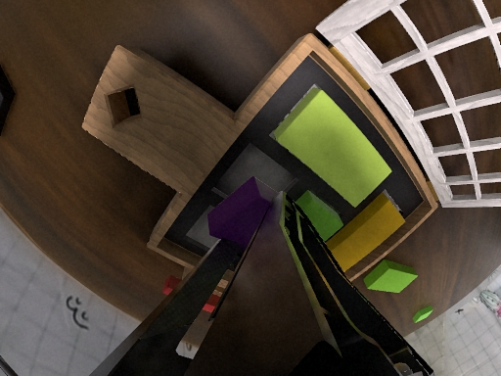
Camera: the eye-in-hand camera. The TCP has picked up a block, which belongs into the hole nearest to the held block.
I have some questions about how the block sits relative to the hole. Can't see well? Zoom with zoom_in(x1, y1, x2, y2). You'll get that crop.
zoom_in(160, 110, 340, 290)
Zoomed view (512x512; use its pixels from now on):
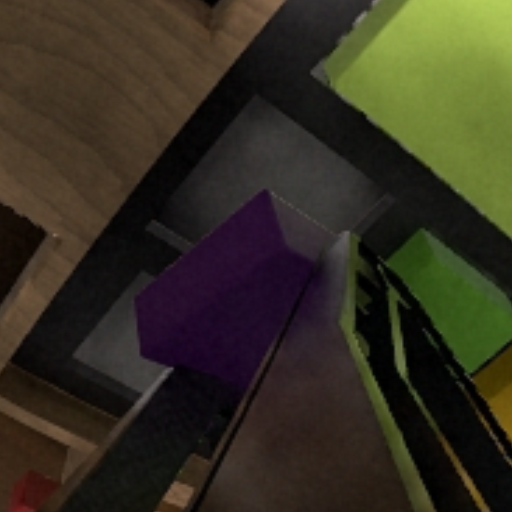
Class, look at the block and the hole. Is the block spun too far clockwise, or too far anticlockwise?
clockwise
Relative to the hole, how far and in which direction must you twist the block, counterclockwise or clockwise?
Twist it 7° counterclockwise.
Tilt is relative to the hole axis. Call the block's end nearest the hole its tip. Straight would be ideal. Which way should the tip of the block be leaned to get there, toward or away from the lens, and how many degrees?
Away from the lens, 16°
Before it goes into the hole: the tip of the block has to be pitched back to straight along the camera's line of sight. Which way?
Away from the lens
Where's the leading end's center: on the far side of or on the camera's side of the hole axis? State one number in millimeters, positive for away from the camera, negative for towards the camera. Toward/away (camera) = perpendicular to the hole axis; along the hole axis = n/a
4.1
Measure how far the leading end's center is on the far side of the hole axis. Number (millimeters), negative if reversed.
4.1
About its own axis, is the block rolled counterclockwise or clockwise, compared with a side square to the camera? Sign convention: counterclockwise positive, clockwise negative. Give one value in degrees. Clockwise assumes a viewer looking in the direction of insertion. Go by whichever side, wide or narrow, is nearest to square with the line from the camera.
33
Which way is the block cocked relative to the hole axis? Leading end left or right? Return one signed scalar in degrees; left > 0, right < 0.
9
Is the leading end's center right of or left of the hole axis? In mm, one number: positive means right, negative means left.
-2.8
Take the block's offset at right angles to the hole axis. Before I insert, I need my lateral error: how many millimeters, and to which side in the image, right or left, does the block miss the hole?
2.8 mm, left
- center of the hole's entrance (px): (270, 214)
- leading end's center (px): (258, 278)
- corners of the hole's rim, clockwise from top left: (255, 92), (397, 199), (282, 313), (144, 229)
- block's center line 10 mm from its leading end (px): (273, 332)
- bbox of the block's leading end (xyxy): [130, 184, 377, 347]
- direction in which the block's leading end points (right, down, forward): [-0.21, -0.71, 0.68]
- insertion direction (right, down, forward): [-0.04, -0.51, 0.86]
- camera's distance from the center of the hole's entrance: 10.3 cm
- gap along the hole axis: 12.0 mm
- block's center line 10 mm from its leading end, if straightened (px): (261, 320)
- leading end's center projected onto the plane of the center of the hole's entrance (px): (255, 236)
